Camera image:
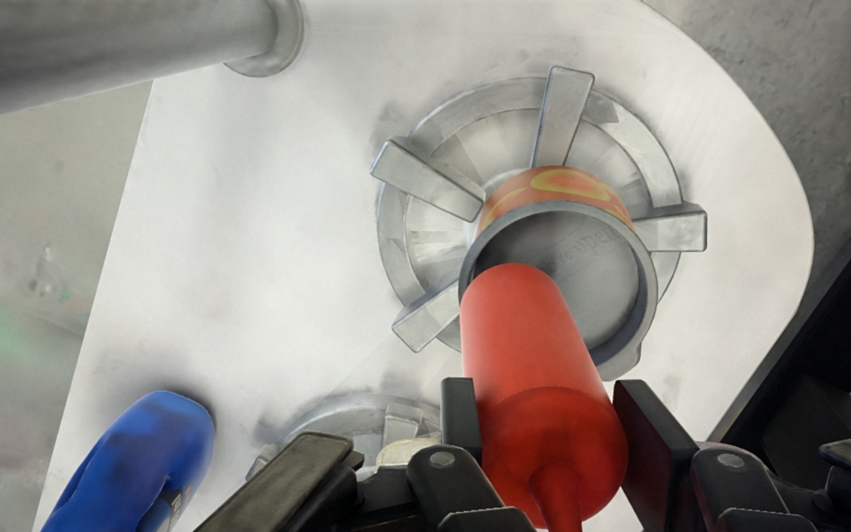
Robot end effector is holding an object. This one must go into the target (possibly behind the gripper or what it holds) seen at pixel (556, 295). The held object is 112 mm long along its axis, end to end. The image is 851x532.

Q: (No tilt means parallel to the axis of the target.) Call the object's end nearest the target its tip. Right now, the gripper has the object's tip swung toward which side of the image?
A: Left
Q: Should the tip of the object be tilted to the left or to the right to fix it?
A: The tip should be tilted to the right.
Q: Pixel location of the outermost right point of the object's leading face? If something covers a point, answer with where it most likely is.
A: (563, 306)
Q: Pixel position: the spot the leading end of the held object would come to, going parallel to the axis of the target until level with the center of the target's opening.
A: (511, 301)
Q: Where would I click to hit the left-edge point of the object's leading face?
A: (459, 315)
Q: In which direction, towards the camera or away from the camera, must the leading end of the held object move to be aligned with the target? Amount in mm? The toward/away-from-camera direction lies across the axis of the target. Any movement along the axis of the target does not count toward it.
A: Towards, 1 mm
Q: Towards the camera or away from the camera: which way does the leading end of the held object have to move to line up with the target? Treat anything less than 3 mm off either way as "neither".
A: neither
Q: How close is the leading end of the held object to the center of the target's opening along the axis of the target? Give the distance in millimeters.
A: 8 mm
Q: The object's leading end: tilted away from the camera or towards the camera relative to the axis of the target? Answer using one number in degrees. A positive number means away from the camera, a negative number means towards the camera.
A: 0.8
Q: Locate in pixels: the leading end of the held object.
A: (511, 310)
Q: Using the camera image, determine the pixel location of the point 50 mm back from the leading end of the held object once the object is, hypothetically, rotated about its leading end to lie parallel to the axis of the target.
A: (509, 387)
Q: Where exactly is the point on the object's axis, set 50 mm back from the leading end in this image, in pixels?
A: (529, 384)
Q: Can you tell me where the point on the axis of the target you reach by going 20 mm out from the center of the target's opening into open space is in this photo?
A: (559, 320)
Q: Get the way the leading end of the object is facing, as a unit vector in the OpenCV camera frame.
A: [0.02, -0.32, 0.95]
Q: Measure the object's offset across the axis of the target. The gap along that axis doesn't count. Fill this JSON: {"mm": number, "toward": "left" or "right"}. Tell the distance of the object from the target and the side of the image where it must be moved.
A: {"mm": 15, "toward": "right"}
